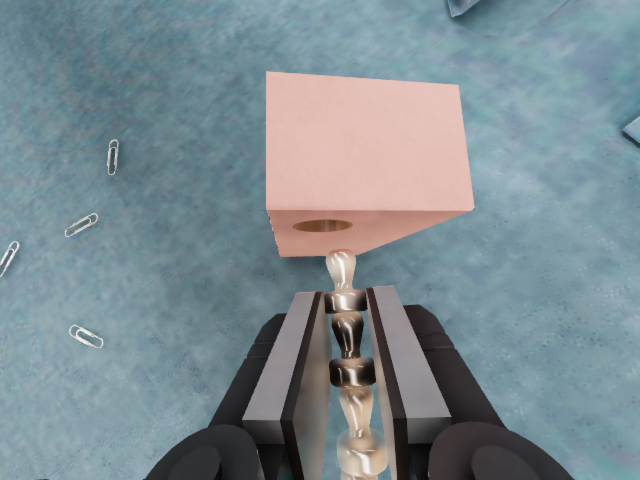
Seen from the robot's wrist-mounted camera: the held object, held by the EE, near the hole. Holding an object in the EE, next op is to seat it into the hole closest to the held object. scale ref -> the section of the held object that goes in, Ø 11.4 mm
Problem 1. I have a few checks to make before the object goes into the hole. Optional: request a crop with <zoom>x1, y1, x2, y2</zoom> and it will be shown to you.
<zoom>210, 190, 440, 420</zoom>
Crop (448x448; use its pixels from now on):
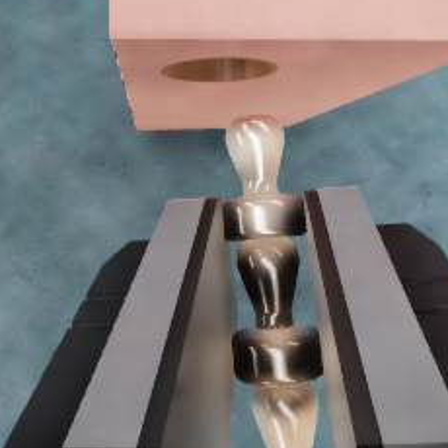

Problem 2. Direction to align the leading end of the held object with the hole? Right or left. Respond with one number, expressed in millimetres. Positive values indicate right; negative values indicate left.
-4.5

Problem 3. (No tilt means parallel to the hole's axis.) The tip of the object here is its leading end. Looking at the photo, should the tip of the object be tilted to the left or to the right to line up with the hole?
To the right.

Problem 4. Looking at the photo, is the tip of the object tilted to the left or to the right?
To the left.

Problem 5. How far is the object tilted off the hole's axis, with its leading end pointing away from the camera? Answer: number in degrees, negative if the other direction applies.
6

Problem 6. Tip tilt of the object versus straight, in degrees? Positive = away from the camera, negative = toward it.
+6°

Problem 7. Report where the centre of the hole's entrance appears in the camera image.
(219,71)

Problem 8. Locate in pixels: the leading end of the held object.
(252,118)

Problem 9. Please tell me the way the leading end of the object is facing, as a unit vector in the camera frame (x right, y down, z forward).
[-0.08, -0.96, 0.27]

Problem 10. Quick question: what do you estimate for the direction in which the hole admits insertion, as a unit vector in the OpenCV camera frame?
[-0.03, -0.99, 0.16]

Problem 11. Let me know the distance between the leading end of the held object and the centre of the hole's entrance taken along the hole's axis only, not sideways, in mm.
7.1

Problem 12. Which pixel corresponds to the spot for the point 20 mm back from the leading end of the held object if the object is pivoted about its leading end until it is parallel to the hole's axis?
(259,264)

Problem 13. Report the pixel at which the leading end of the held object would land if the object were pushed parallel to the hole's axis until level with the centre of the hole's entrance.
(250,69)

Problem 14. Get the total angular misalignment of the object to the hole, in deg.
7
